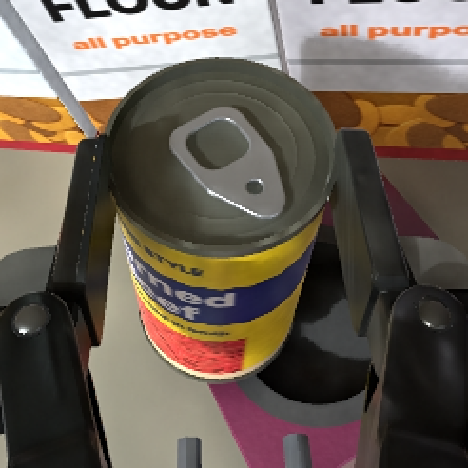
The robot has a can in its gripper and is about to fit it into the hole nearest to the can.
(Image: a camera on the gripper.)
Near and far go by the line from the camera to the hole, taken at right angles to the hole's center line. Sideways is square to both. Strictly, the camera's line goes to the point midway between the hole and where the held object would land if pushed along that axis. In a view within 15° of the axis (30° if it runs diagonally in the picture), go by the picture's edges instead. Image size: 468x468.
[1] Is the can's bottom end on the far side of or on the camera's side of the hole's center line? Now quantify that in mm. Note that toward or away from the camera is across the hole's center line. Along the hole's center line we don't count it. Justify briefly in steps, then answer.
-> Bottom at (217, 301), hole at (313, 316)
Gap along the axis ≈ 7.7 mm
Pushed straight in, it lands at (221, 308)
Its miss has a component of 48.8 px away from the camera
Scale that way ≈ 2.92 px/mm
Offset = 48.8 / 2.92 = 16.7 mm
So: 16.7 mm to the far side
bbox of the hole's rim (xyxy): [234, 241, 396, 404]
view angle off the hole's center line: 16°
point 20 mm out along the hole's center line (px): (308, 298)
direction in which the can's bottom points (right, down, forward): [0.00, 0.63, 0.77]
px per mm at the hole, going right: 3.0
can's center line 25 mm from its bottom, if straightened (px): (200, 276)
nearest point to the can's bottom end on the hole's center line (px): (311, 309)
